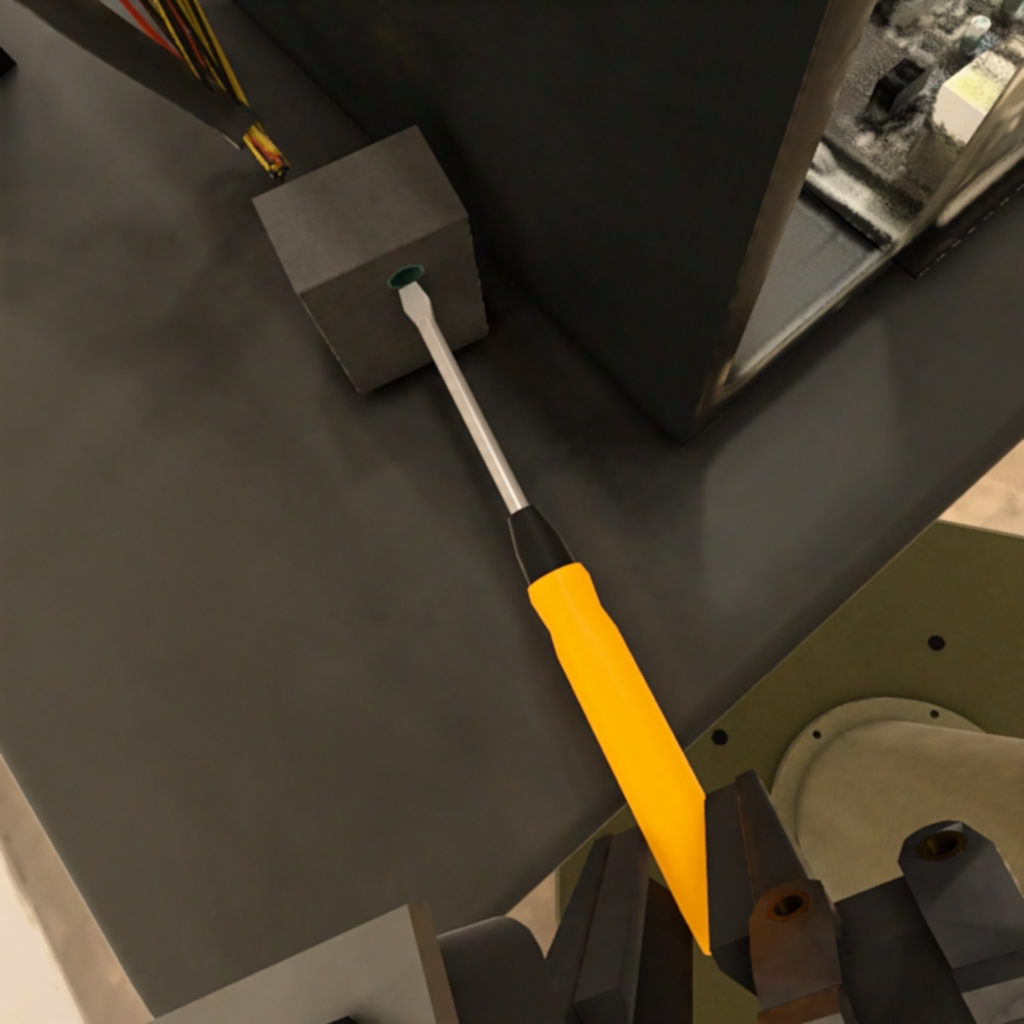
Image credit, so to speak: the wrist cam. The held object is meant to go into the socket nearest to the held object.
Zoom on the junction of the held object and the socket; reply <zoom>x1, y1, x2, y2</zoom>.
<zoom>340, 260, 480, 400</zoom>
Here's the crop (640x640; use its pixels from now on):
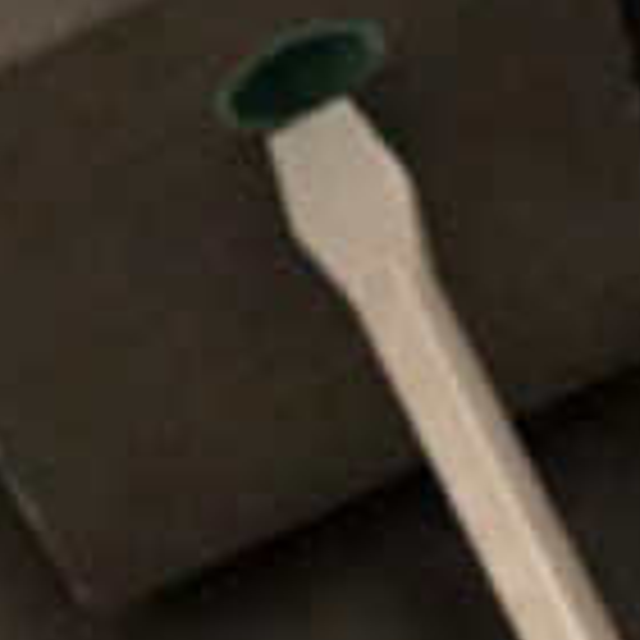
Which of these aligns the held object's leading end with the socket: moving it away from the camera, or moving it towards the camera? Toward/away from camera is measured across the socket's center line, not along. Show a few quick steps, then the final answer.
Leading end at (309, 121), socket at (301, 75)
Gap along the axis ≈ 2.0 mm
Pushed straight in, it lands at (296, 96)
Its miss has a component of 15.9 px away from the camera
Scale that way ≈ 10.21 px/mm
Offset = 15.9 / 10.21 = 1.6 mm
Final answer: Towards
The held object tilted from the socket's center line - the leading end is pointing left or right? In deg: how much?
1° right
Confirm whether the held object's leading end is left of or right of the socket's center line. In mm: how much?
0.9 mm left
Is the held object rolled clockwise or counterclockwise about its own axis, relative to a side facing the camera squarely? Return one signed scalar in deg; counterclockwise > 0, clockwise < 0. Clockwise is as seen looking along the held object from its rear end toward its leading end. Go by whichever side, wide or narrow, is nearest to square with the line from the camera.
2
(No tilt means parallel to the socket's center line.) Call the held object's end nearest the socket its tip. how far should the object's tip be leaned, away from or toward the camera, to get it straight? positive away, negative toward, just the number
-2°
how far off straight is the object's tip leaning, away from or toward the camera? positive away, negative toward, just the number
+2°
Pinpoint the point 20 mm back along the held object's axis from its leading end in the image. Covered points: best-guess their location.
(440, 381)
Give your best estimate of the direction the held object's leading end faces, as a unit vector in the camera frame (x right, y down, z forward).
[-0.43, -0.86, 0.29]
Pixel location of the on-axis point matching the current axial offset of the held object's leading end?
(315, 100)
